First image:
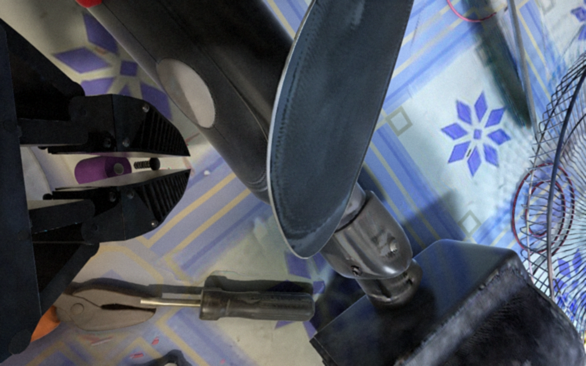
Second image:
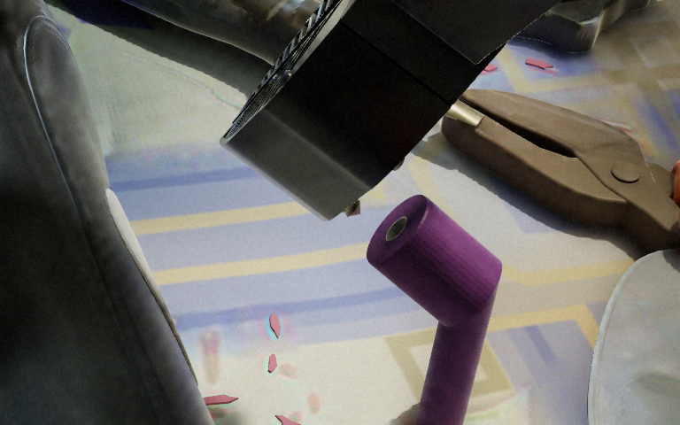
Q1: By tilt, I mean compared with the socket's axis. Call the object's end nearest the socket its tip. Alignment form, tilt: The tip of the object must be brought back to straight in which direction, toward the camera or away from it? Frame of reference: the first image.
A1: The tip must be brought back 6° away from the camera.
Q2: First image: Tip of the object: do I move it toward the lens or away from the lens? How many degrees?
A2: Away from the lens, 6°
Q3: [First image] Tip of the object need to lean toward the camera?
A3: No
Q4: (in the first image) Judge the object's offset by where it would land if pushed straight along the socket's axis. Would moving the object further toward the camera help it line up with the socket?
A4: Yes
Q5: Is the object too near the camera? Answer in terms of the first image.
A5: No
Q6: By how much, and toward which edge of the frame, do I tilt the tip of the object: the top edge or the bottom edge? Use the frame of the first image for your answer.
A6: 4° toward the bottom edge
